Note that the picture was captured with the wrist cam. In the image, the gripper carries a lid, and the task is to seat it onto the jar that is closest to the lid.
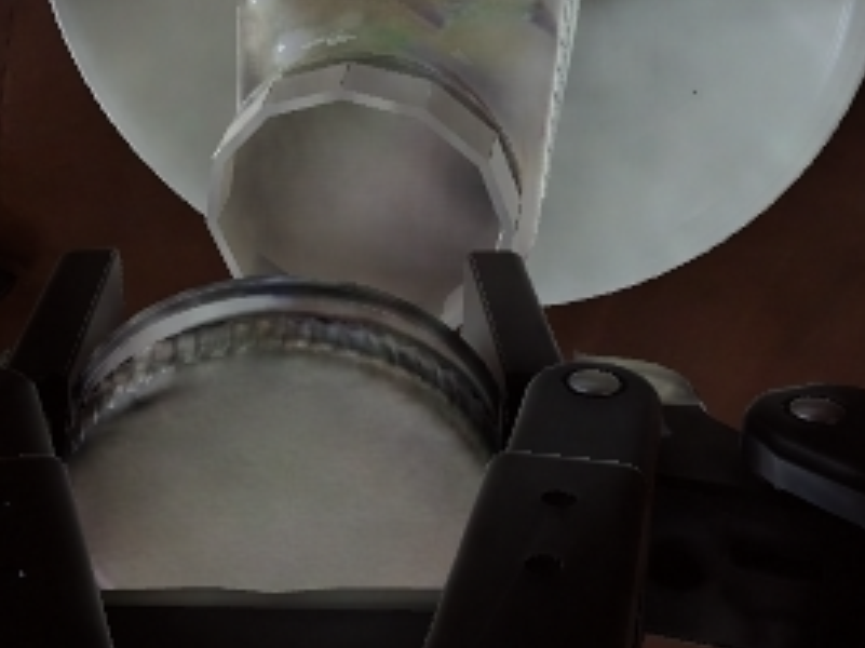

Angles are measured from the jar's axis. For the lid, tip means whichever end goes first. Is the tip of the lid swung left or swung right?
It's swung left.
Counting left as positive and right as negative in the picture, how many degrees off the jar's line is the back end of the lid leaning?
-11°
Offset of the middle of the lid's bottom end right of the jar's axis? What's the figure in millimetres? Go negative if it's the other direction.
0.6
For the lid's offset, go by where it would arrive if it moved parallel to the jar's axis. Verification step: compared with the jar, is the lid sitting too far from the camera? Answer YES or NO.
NO
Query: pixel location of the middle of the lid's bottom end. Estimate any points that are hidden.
(288, 446)
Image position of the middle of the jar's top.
(356, 226)
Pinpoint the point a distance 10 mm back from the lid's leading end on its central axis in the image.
(284, 521)
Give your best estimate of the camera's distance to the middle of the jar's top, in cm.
18.4 cm
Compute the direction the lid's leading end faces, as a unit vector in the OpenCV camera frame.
[0.00, -0.57, 0.82]
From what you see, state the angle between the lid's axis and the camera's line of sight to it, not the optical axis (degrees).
44
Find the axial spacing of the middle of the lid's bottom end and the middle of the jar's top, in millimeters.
40.4
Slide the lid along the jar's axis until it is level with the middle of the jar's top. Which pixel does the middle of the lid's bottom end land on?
(364, 217)
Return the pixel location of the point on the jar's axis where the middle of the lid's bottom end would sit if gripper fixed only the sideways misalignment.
(278, 456)
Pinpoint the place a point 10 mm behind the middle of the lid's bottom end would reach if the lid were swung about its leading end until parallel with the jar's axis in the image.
(263, 519)
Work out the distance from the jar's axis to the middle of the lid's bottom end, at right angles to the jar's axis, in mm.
1.8
